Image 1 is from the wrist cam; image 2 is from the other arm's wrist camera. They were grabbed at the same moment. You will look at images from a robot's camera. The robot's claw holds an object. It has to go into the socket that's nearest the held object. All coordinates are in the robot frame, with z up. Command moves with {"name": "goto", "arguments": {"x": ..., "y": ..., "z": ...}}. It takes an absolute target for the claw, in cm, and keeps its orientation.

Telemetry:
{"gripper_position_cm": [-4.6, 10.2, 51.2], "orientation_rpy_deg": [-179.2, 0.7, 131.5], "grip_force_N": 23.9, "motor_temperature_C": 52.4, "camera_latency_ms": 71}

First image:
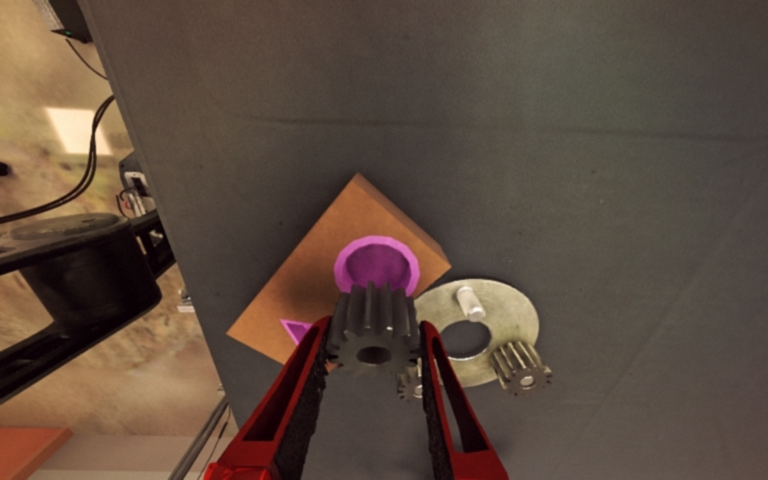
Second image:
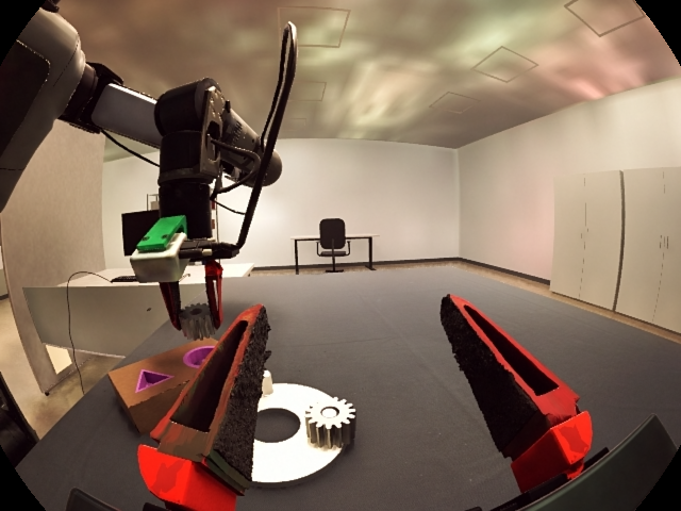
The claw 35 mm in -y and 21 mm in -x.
{"name": "goto", "arguments": {"x": -6.7, "y": 6.7, "z": 51.2}}
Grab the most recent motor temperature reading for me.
52.4 C
